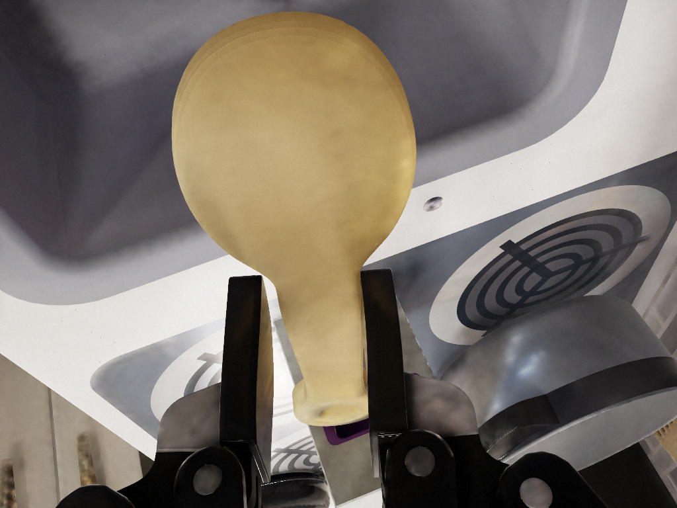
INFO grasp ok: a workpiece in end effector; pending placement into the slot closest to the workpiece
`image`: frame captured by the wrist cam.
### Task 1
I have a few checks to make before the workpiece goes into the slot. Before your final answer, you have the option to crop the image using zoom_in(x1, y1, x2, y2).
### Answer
zoom_in(240, 250, 480, 490)
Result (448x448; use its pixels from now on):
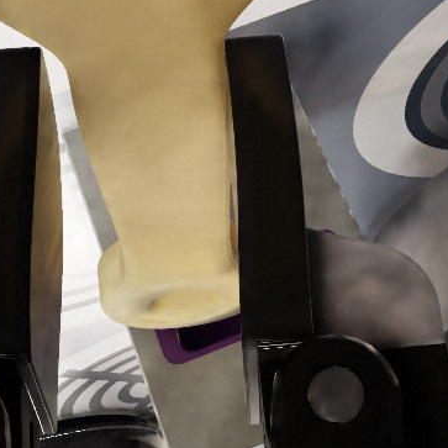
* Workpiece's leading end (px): (187, 303)
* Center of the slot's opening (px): (252, 294)
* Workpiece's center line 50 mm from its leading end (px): (170, 191)
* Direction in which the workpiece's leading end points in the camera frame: [0.05, 0.54, 0.84]
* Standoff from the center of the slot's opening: 2 mm
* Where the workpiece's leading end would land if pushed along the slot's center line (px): (188, 307)
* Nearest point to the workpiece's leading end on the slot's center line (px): (251, 291)

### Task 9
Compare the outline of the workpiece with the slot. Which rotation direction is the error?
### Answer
Clockwise

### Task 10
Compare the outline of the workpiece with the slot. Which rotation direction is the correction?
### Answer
Counterclockwise

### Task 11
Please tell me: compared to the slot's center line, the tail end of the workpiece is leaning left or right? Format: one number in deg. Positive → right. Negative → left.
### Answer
+3.7

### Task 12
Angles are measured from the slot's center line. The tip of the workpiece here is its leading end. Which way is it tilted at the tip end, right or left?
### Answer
left

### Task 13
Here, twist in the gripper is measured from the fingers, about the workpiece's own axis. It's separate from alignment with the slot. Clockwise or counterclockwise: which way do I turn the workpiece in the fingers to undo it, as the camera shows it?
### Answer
clockwise

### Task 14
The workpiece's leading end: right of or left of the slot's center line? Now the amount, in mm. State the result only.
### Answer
Left, 12 mm
